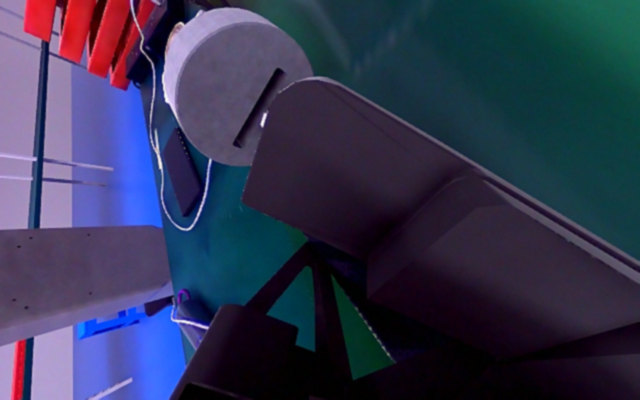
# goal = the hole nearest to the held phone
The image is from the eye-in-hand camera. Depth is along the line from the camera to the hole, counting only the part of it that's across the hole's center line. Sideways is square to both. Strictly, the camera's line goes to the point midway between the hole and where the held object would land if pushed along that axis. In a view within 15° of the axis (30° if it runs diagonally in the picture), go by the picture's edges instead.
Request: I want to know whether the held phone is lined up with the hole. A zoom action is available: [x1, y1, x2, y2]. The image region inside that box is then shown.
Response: [190, 60, 340, 210]
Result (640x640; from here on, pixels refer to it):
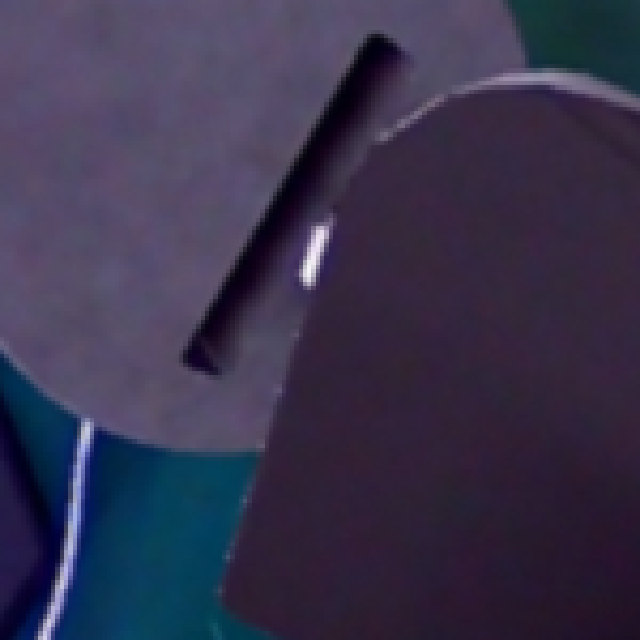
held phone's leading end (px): (320,252)
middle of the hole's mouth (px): (292,221)
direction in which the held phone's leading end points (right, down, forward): [-0.57, -0.70, 0.43]
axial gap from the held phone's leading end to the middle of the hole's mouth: 4.8 mm
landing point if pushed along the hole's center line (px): (308,238)
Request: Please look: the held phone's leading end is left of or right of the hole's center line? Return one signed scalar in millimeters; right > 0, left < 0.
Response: 0.2
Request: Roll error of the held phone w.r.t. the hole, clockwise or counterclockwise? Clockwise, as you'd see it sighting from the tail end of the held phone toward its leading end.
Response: counterclockwise
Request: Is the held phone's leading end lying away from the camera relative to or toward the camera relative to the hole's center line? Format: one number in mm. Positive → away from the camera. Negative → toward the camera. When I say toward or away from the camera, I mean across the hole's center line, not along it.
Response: 4.9
